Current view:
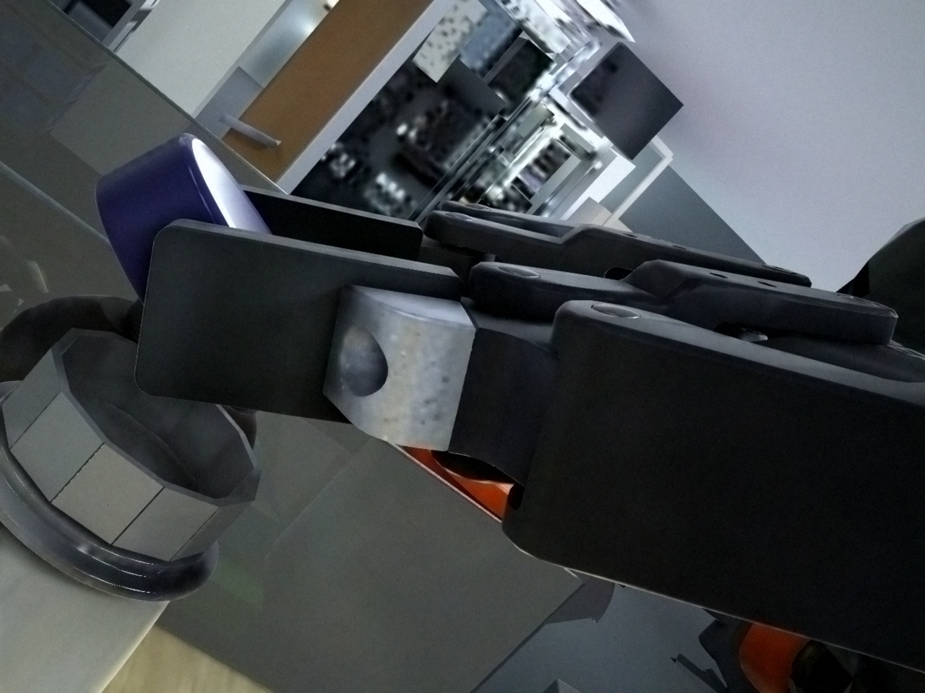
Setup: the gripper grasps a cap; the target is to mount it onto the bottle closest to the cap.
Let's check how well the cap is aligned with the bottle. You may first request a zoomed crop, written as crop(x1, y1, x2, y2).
crop(0, 90, 510, 600)
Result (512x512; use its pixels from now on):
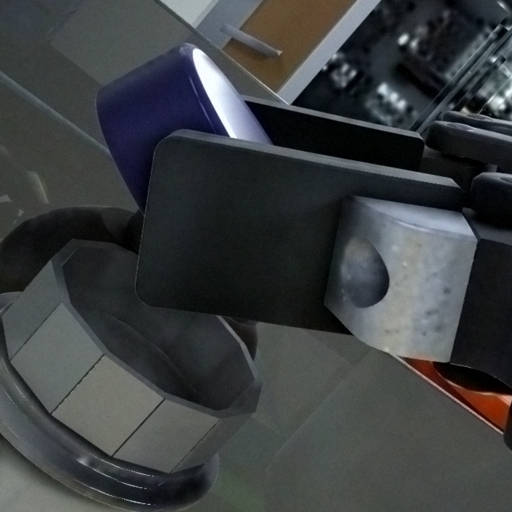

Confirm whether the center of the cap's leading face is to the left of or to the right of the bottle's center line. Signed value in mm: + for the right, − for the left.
-8.8

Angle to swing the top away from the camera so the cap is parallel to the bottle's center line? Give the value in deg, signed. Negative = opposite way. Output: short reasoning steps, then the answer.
If it were straight, the cap would be seen about 71° from end-on
It's seen about 77° from end-on
Its top leans 77 - 71 = 6° further from the camera, so its bottom points nearer to the camera
=> -6

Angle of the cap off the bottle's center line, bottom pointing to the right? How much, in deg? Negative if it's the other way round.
-18

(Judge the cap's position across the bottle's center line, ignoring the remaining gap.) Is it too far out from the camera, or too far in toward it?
Too far out from the camera, 11.8 mm.

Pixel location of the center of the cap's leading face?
(181, 208)

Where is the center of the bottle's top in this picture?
(164, 324)

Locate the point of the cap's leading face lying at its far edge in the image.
(200, 187)

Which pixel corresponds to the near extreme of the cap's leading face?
(156, 237)

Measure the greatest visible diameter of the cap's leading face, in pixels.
284 px

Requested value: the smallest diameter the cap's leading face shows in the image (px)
64 px

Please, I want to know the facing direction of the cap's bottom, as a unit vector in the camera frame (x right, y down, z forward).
[-0.86, 0.51, 0.00]

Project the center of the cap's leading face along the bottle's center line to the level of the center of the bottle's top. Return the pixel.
(137, 260)
